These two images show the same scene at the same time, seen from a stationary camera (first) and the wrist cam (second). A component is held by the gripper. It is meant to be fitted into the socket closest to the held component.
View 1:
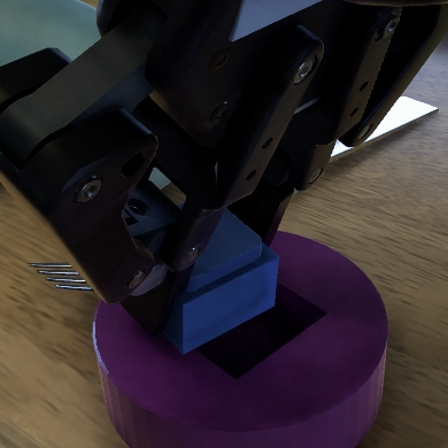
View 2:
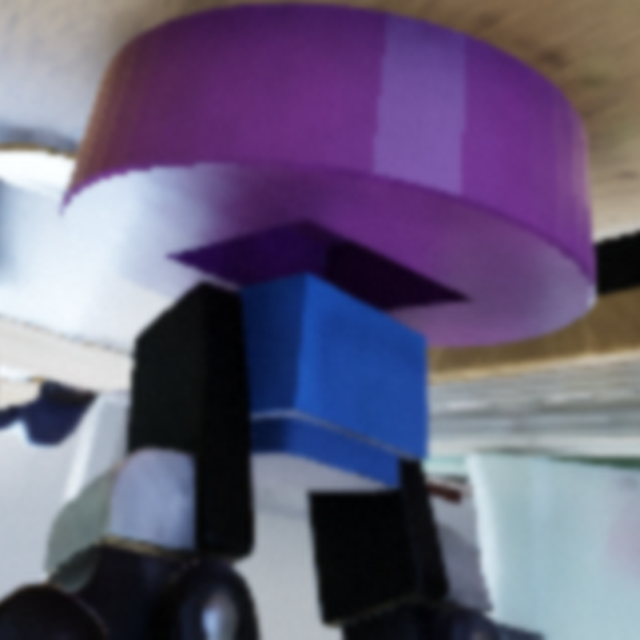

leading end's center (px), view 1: (196, 296)
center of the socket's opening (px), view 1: (237, 313)
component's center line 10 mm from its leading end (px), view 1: (196, 271)
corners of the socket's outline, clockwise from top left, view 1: (149, 314), (237, 257), (327, 313), (236, 380)
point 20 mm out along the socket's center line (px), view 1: (234, 259)
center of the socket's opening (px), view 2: (313, 277)
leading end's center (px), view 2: (297, 320)
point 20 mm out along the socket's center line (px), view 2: (296, 409)
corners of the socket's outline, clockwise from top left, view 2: (162, 256), (307, 219), (476, 299), (318, 318)
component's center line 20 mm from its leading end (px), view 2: (286, 447)
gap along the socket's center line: 4 mm
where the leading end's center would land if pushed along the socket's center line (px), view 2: (300, 295)
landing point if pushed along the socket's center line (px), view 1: (197, 307)
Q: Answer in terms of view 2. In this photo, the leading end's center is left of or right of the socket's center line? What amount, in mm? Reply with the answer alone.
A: left, 2 mm
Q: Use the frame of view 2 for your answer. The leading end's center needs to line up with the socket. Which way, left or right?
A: right
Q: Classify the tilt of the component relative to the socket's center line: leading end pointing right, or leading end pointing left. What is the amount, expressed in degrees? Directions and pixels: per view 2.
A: left, 3°
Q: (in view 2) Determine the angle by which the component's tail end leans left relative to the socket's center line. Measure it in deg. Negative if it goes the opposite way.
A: -3
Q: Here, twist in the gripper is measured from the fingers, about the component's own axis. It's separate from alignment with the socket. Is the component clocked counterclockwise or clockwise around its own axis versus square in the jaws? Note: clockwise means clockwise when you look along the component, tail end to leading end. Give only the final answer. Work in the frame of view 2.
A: clockwise
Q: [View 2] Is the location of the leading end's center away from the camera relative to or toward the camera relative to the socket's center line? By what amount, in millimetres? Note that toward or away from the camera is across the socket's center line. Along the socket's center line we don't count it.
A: away, 12 mm
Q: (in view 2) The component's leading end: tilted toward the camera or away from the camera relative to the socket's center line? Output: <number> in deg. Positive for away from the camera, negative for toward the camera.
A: 5
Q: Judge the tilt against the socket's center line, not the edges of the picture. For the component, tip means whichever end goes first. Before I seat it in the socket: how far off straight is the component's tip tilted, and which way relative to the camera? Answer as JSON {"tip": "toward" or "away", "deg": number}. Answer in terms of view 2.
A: {"tip": "away", "deg": 5}
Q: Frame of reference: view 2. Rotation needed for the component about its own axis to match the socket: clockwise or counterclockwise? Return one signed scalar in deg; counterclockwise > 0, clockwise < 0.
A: 6
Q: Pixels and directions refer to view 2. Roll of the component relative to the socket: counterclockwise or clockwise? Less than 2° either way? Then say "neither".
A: clockwise
